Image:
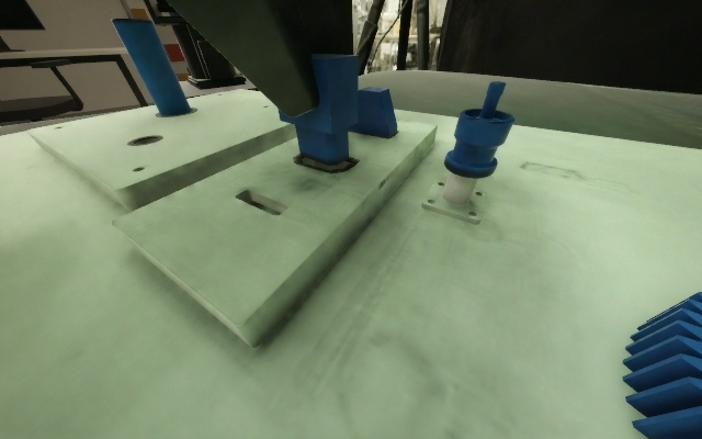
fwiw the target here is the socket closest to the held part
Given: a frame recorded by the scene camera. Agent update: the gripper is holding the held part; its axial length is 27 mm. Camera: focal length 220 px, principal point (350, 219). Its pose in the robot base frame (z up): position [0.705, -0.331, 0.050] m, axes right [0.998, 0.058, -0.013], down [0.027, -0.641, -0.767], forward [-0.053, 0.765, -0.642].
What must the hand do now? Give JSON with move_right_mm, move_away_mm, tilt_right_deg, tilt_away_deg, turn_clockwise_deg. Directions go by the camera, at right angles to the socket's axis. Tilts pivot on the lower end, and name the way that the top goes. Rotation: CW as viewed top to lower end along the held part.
{"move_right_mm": 0.4, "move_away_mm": 4.6, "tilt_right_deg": 0, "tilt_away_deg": 0, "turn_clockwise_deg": 0}
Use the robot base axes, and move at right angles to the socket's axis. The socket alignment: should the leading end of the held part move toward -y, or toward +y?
+y
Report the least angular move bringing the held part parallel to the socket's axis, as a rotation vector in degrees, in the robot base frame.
[-1, 0, 0]
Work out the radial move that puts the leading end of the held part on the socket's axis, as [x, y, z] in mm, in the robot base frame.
[-0.5, 4.6, 0.0]
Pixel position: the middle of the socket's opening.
(323, 160)
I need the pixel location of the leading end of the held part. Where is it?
(322, 156)
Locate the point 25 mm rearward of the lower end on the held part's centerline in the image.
(311, 64)
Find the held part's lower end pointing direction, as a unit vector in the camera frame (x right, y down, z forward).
[0.02, 0.76, 0.65]
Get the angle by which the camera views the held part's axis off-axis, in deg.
66°
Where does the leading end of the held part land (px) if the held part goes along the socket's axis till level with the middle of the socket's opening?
(323, 166)
